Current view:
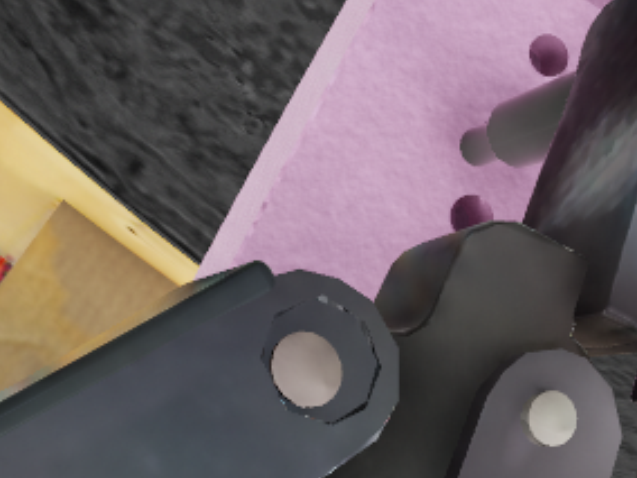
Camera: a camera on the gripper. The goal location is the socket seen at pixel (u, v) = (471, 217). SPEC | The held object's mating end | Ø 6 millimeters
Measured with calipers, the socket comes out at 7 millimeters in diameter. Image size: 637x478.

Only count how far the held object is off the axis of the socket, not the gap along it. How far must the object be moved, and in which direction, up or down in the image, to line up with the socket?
10.0 mm down
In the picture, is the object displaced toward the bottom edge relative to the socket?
No
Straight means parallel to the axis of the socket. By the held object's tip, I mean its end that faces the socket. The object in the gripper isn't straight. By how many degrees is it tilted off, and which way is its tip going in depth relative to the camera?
4°, tip toward the camera
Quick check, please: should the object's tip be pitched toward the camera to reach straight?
No
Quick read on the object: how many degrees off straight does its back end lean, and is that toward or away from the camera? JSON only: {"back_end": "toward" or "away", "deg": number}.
{"back_end": "away", "deg": 4}
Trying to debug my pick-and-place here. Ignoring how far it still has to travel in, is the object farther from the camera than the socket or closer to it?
Farther
